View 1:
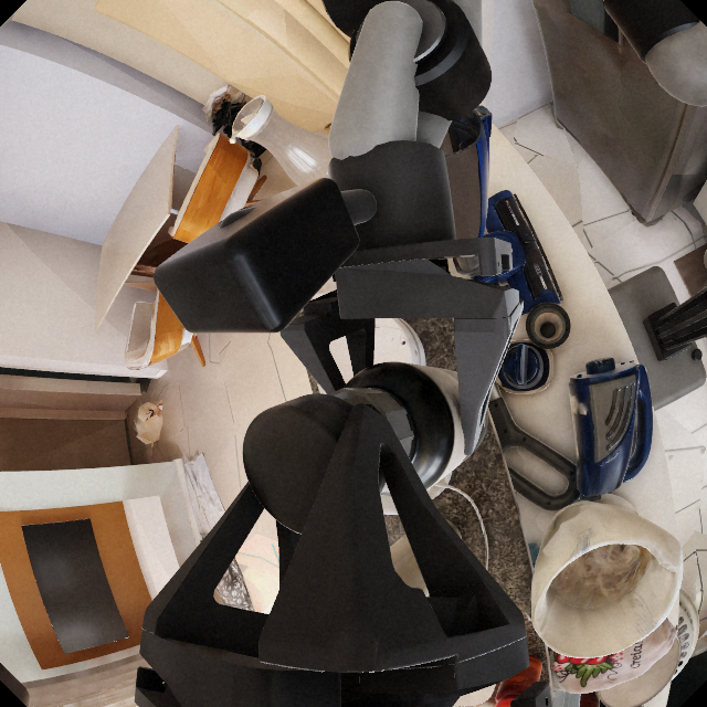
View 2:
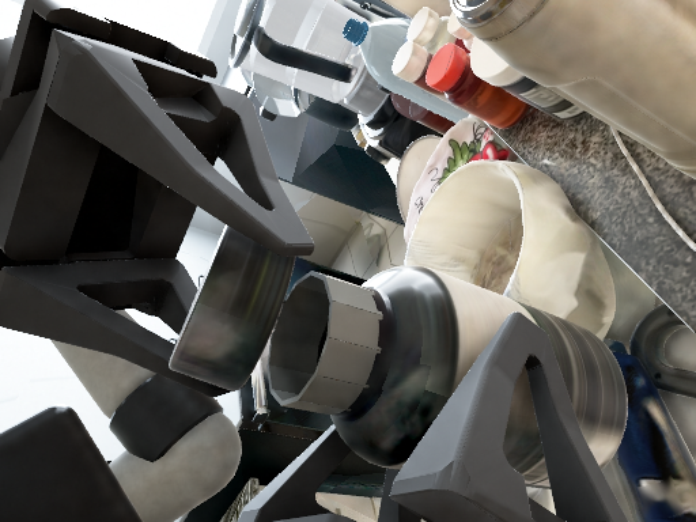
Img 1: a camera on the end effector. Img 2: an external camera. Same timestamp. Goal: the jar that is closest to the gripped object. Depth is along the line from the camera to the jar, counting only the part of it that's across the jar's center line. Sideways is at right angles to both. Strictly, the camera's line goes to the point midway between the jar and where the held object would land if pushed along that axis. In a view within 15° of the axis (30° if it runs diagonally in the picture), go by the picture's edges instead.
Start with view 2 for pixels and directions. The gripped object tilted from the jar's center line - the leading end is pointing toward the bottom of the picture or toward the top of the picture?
down

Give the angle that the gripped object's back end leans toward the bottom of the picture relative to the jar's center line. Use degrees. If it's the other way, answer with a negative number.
-6

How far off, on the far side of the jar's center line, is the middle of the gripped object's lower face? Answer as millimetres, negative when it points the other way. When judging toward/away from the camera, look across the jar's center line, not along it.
1.4

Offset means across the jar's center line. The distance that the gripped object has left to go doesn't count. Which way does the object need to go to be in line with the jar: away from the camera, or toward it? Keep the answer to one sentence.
It needs to go toward the camera.

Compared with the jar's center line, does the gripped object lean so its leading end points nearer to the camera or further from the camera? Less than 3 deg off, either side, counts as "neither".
nearer
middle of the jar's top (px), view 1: [346, 441]
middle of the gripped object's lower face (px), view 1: [327, 455]
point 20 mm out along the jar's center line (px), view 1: [312, 448]
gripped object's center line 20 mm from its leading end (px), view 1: [295, 477]
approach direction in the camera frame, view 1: [0.55, 0.09, 0.83]
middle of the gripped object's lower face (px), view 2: [265, 315]
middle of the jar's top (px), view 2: [296, 336]
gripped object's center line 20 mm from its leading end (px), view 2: [200, 290]
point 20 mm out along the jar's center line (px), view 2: [233, 320]
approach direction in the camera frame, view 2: [0.85, 0.28, 0.45]
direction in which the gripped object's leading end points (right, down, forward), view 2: [0.89, 0.38, 0.24]
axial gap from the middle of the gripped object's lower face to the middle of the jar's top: 10.6 mm
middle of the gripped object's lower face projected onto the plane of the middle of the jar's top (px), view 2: [297, 323]
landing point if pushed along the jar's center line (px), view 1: [344, 451]
